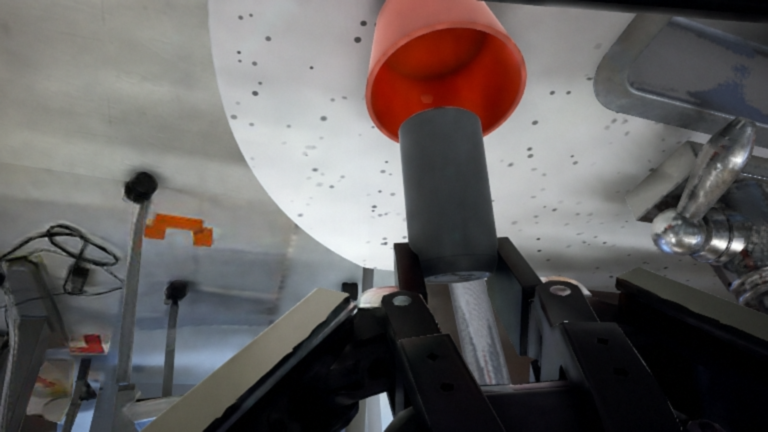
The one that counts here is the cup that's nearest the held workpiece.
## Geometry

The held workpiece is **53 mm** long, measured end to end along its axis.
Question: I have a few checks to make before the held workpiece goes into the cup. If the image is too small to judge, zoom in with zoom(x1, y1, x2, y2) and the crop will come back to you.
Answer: zoom(180, 0, 610, 430)
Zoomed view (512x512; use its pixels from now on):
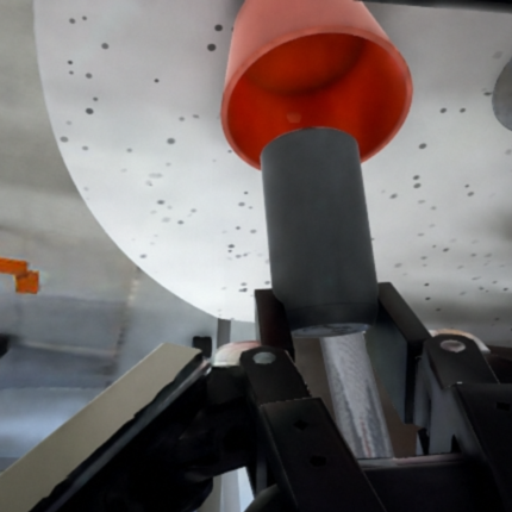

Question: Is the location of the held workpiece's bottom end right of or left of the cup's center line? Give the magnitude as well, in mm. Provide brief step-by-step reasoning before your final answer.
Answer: Leading end at (308, 146), cup at (316, 113)
Gap along the axis ≈ 13.6 mm
Pushed straight in, it lands at (301, 115)
Its miss has a component of 15.2 px left
Scale that way ≈ 3.38 px/mm
Offset = 15.2 / 3.38 = 4.5 mm
=> 4.5 mm left

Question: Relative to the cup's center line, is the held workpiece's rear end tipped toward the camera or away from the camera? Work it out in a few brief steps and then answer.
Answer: If it were straight, the held workpiece would be seen about 45° from end-on
It's seen about 64° from end-on
Its rear end leans 64 - 45 = 19° away from the camera, so its leading end points toward the camera
=> away

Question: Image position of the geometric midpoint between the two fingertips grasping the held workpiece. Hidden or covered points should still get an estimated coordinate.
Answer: (322, 310)

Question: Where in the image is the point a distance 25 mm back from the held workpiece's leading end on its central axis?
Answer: (317, 229)

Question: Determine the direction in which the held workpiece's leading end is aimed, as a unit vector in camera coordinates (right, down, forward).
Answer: [-0.07, -0.96, 0.28]

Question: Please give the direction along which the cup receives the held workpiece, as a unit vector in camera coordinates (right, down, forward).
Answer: [-0.08, -0.80, 0.59]

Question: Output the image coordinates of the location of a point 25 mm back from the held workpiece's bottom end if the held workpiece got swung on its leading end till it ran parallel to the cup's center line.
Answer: (322, 213)
